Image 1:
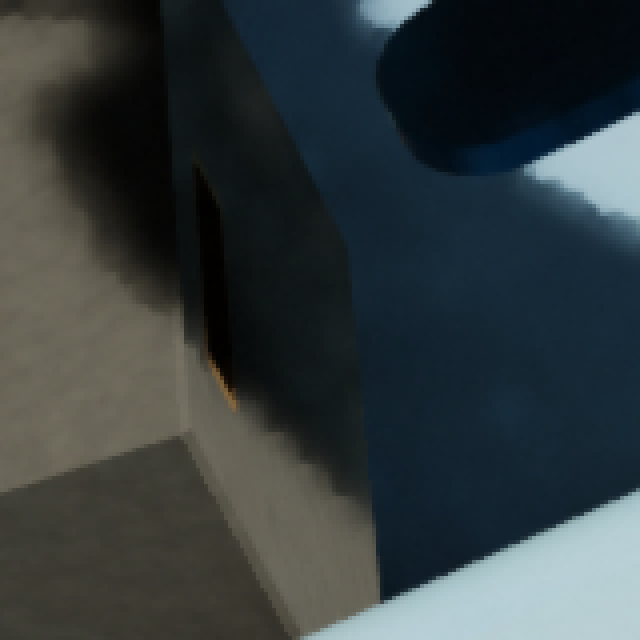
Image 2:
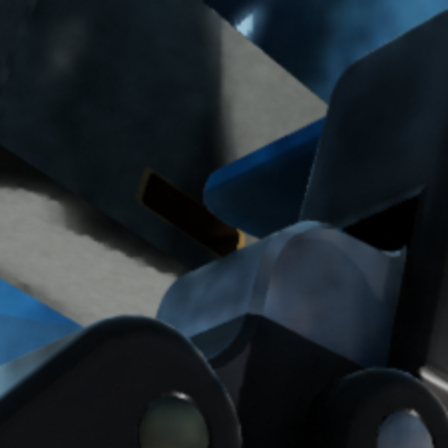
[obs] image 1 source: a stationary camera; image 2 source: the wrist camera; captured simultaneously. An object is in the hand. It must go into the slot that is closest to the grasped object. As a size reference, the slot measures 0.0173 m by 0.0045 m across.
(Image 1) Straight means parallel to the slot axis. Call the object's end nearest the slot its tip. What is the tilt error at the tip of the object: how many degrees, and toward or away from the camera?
13° toward the camera

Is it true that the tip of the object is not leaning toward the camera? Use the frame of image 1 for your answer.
No

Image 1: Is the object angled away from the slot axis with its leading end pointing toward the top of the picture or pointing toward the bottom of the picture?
Down

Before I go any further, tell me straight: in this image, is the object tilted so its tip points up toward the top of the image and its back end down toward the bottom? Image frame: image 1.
No
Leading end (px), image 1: (392, 121)
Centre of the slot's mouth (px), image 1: (213, 279)
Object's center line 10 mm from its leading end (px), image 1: (548, 47)
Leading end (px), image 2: (238, 220)
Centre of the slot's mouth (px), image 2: (192, 218)
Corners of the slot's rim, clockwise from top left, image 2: (150, 170), (241, 233), (232, 264), (140, 202)
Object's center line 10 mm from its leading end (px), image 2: (286, 197)
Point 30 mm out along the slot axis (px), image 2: (377, 189)
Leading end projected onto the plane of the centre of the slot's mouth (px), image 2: (163, 231)
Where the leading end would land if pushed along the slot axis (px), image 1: (186, 190)

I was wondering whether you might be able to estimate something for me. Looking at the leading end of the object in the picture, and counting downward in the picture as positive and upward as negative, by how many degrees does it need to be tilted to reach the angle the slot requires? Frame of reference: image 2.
-10°

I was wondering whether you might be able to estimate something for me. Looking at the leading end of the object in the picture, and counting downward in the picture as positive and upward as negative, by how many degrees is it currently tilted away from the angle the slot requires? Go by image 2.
+10°

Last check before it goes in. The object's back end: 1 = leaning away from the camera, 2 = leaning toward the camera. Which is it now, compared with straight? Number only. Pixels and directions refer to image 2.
2

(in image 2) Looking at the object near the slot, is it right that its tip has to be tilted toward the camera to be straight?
Yes
